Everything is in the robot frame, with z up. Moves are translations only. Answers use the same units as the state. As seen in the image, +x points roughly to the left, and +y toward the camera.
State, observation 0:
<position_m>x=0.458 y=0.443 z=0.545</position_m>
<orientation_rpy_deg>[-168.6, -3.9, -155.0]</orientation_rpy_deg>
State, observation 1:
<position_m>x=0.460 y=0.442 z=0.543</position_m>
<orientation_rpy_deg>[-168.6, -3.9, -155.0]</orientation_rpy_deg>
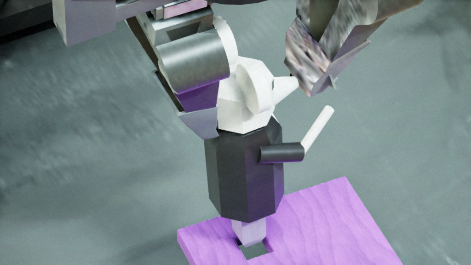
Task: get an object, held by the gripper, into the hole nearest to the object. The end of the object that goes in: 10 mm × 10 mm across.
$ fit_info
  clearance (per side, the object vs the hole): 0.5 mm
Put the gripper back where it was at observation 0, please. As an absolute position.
x=0.458 y=0.443 z=0.545
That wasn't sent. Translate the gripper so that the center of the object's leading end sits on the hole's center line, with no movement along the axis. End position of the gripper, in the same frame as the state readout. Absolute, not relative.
x=0.458 y=0.443 z=0.543
